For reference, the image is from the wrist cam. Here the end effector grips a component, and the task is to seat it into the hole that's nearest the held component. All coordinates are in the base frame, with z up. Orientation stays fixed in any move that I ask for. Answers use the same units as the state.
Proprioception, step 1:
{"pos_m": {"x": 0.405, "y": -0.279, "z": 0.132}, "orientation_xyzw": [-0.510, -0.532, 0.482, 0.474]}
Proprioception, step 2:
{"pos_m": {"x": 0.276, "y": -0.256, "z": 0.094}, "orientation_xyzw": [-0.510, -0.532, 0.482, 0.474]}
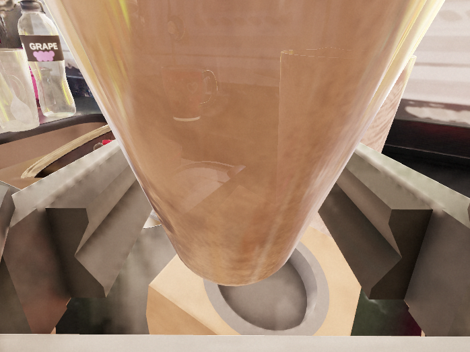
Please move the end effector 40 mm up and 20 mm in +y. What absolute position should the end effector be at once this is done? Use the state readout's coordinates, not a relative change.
{"x": 0.276, "y": -0.236, "z": 0.134}
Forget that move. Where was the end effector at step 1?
{"x": 0.405, "y": -0.279, "z": 0.132}
